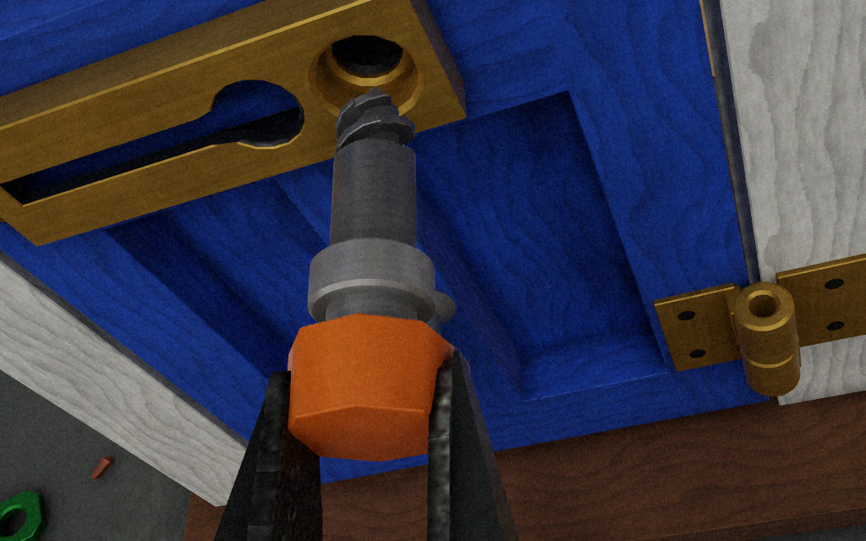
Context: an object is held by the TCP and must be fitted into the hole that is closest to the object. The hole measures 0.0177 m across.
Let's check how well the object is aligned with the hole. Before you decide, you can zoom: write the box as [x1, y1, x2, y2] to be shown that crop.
[160, 0, 630, 470]
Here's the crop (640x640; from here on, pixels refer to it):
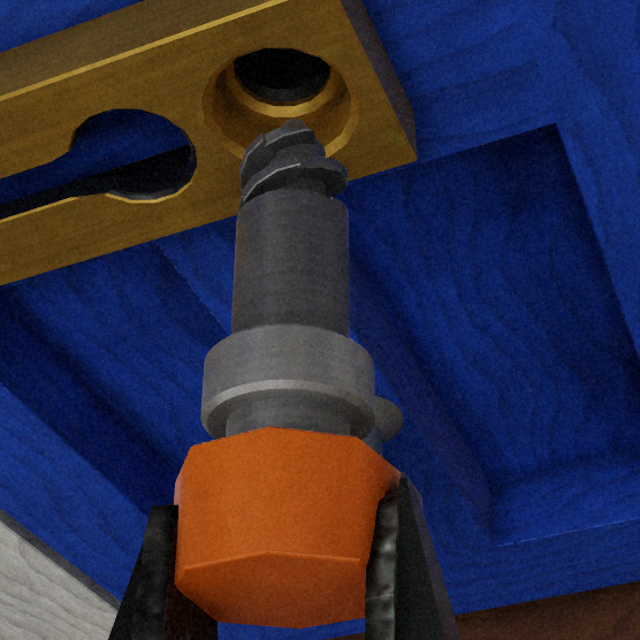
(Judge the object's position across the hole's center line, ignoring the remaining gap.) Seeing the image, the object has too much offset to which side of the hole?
The right
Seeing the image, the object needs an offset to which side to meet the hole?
The left
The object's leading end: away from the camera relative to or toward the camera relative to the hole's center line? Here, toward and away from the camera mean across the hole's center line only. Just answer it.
toward
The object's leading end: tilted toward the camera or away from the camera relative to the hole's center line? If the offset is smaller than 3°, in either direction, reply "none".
toward
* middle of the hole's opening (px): (280, 108)
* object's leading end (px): (295, 122)
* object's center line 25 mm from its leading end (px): (290, 311)
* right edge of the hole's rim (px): (352, 111)
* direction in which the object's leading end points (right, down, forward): [-0.01, -0.87, 0.48]
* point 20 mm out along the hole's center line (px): (277, 224)
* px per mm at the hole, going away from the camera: 6.1
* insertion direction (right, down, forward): [-0.02, -0.80, 0.60]
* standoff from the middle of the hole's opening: 13 mm
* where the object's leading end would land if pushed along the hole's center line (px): (296, 47)
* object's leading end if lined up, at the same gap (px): (278, 182)
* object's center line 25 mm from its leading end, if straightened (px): (291, 291)
